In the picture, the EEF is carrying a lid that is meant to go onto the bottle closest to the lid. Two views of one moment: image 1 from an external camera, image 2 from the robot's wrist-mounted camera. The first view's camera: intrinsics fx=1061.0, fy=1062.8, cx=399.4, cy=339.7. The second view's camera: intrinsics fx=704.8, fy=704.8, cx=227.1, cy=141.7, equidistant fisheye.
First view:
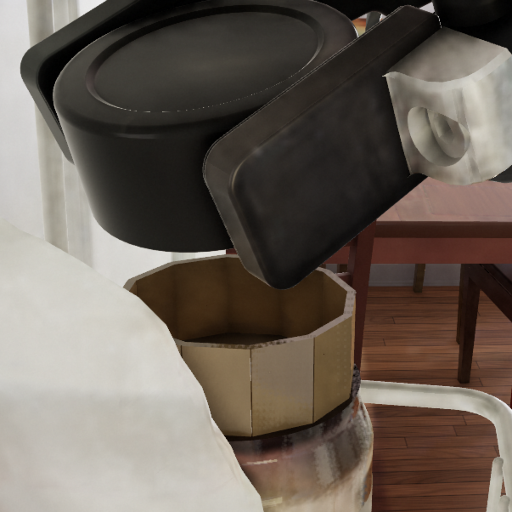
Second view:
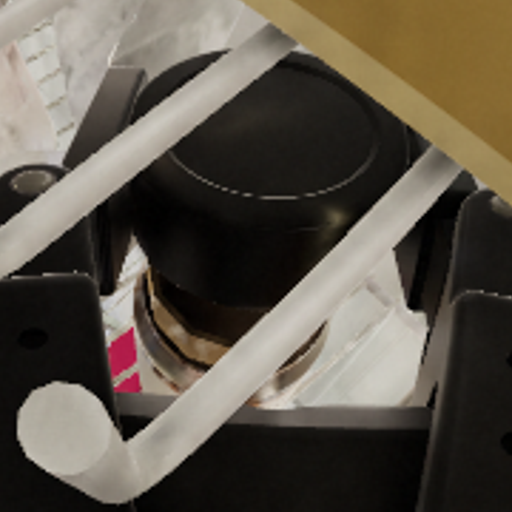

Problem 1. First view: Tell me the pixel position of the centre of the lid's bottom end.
[234, 169]
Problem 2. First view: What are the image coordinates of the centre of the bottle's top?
[237, 295]
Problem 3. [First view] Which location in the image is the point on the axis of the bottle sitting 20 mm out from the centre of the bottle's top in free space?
[236, 174]
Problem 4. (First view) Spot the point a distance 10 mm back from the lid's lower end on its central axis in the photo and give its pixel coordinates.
[219, 110]
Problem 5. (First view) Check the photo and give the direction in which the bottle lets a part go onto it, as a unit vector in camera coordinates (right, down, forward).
[-0.05, 0.91, 0.42]
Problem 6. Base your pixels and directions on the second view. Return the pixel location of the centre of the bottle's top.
[244, 256]
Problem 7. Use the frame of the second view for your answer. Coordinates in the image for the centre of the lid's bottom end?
[260, 207]
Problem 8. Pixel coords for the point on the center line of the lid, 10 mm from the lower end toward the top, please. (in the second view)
[264, 162]
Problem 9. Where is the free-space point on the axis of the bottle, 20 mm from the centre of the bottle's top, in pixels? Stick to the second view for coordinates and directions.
[256, 208]
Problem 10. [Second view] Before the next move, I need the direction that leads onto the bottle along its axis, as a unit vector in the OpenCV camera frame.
[-0.08, 0.55, 0.83]
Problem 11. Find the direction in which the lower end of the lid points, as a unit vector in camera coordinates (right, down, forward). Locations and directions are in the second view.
[-0.03, 0.77, 0.63]
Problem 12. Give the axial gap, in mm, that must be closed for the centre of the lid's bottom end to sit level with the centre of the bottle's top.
21 mm
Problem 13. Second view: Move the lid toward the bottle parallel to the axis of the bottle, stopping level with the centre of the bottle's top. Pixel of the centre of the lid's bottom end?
[247, 257]
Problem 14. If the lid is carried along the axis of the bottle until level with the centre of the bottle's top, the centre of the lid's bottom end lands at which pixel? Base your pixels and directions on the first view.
[235, 294]
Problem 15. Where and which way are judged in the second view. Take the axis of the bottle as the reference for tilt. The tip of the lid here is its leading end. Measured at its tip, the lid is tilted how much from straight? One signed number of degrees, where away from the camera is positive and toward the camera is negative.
-16°
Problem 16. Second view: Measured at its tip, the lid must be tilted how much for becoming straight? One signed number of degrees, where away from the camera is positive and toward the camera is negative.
+16°
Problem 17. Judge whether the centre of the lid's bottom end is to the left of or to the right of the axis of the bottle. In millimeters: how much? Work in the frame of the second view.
1 mm right
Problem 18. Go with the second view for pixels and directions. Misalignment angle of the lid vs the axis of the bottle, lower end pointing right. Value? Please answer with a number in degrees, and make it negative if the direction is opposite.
6
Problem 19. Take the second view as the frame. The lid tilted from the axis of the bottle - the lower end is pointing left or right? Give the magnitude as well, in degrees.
6 degrees right
